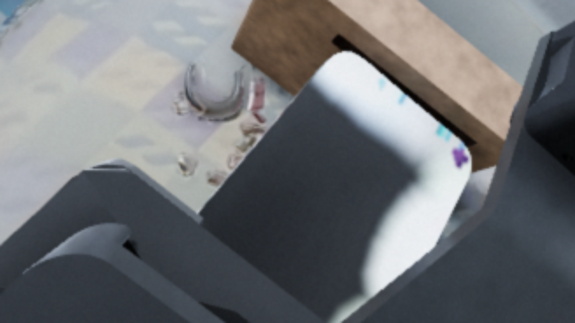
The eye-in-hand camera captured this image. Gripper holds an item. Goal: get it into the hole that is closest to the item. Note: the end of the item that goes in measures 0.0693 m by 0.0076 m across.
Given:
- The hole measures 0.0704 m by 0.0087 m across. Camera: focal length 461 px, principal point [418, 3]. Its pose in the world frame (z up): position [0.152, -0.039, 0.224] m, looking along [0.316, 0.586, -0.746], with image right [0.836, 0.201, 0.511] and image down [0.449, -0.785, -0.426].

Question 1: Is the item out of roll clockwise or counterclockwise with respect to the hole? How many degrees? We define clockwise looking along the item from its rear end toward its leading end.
0°
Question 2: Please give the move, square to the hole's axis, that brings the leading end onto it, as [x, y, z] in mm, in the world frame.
[-2.5, 0.7, -2.5]
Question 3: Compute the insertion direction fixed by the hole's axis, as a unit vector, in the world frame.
[0.27, 0.96, 0.00]
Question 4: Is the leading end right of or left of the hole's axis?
Right
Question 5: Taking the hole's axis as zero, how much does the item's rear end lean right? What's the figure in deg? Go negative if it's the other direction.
-4
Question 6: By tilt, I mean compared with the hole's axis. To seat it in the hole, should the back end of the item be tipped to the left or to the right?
right
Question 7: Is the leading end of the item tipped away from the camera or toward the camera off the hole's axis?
Toward
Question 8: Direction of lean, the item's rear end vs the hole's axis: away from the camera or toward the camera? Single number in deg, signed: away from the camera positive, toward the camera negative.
6
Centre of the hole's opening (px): [404, 92]
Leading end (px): [409, 101]
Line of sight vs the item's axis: 67°
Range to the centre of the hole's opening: 18.6 cm
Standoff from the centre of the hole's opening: 3.2 mm
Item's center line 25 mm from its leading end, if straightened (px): [378, 156]
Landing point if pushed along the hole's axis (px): [412, 95]
